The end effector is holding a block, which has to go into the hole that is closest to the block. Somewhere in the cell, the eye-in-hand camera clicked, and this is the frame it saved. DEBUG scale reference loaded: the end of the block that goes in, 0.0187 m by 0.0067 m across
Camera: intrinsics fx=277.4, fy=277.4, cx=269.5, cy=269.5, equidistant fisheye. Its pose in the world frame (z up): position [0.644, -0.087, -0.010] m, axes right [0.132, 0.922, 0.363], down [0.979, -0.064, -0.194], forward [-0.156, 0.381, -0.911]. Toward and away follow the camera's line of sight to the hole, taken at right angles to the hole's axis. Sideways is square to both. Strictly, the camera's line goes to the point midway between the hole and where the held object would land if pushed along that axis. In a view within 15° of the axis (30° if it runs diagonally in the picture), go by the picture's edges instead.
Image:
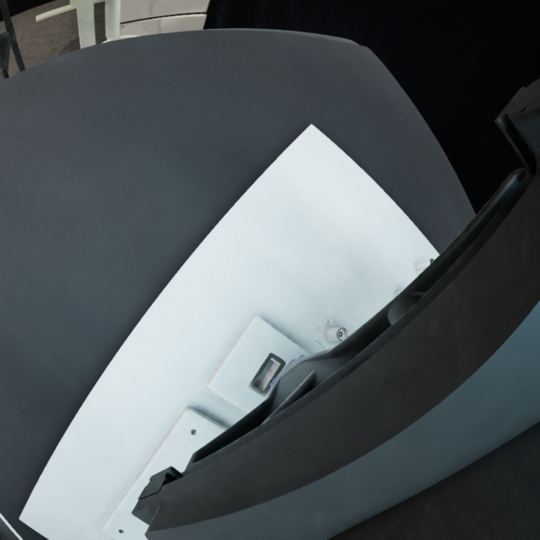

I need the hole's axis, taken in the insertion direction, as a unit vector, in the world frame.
[0.00, 0.00, -1.00]
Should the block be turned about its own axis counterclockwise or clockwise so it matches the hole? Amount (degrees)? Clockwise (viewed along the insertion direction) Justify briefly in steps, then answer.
Across its leading end, its midline runs from (273, 388) to (296, 363)
Matched to the hole, that would run from (276, 391) to (293, 360)
So it's rolled about 14° clockwise
=> Counterclockwise, 14°
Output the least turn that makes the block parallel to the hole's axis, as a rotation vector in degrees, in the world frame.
[1, 6, 0]
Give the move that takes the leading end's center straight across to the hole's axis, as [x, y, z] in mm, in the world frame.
[1.4, -3.4, 0.0]
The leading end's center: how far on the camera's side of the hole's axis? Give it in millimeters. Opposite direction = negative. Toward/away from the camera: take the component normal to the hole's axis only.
-2.1
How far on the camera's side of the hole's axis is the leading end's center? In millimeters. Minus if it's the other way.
-2.1
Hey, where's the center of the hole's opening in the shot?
(267, 374)
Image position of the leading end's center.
(285, 375)
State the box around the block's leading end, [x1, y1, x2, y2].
[268, 359, 300, 392]
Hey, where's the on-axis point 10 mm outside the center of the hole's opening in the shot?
(274, 377)
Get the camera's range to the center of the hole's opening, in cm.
16.2 cm
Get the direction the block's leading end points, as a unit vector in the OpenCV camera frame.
[-0.36, 0.30, 0.88]
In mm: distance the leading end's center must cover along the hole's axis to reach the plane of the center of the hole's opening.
17.2 mm
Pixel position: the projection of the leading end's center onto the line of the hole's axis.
(279, 379)
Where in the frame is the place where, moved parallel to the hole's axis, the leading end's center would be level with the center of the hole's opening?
(272, 371)
